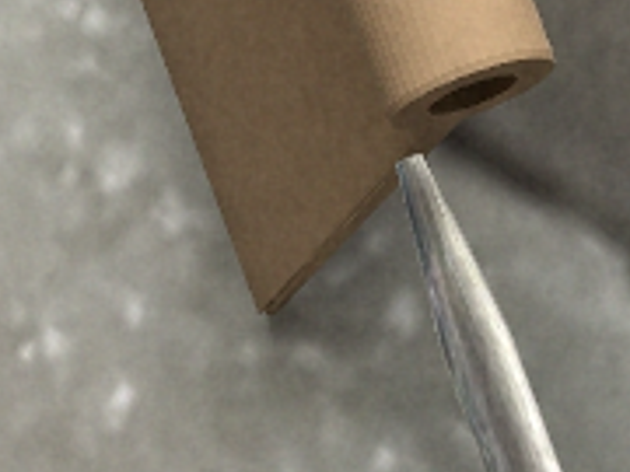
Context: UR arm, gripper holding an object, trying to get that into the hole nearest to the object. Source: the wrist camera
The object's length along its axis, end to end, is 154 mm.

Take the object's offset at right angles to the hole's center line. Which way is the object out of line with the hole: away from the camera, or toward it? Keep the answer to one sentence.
It is out of line away from the camera.
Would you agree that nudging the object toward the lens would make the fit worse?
No
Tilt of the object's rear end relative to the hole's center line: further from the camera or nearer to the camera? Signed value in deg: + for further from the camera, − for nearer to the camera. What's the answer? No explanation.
0
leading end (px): (409, 160)
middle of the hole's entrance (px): (472, 94)
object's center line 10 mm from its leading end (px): (457, 291)
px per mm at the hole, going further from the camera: 3.5
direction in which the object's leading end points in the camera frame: [-0.35, -0.94, 0.00]
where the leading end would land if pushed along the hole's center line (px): (404, 148)
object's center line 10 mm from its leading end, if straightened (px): (458, 291)
